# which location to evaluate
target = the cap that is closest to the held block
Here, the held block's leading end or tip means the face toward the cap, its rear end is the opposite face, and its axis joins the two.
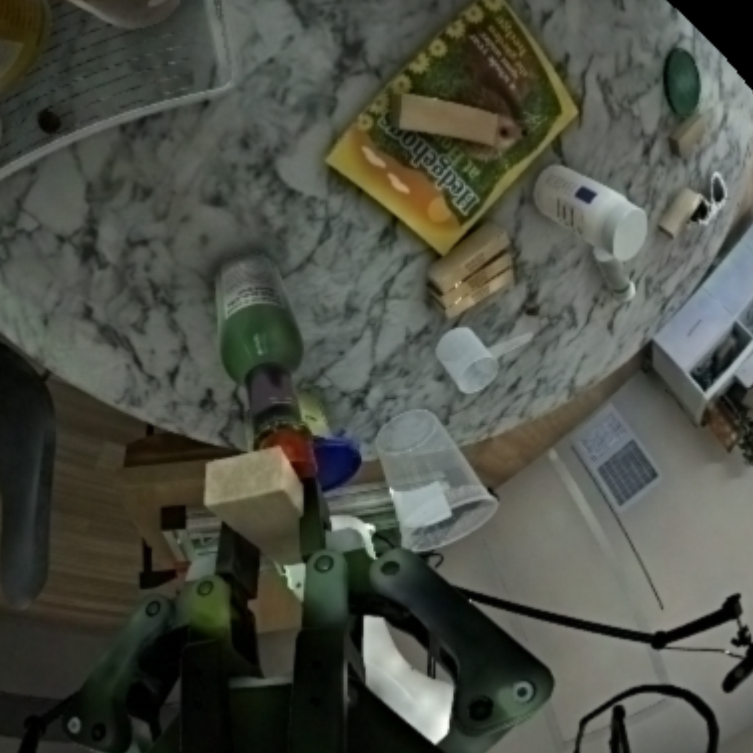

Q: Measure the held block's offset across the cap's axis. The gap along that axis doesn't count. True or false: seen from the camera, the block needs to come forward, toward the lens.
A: False
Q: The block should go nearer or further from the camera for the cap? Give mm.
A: Further, 5 mm.
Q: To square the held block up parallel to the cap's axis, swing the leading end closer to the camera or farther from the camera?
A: Farther
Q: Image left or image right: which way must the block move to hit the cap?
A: Image right
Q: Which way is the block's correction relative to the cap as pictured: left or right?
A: Right
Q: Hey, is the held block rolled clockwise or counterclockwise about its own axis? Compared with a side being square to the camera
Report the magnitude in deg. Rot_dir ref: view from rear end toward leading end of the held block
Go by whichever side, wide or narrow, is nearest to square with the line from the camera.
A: 15° counterclockwise
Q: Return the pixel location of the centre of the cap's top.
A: [291, 476]
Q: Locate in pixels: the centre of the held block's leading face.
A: [278, 500]
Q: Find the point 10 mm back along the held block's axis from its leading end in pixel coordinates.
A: [280, 524]
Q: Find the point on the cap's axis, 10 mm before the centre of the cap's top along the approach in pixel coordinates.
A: [296, 497]
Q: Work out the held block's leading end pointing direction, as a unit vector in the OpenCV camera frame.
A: [-0.13, -0.79, 0.60]
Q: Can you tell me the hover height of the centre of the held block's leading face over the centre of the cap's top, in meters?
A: 0.013
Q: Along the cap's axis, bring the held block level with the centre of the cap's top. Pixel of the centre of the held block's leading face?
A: [272, 474]
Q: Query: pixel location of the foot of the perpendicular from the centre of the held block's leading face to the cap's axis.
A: [297, 502]
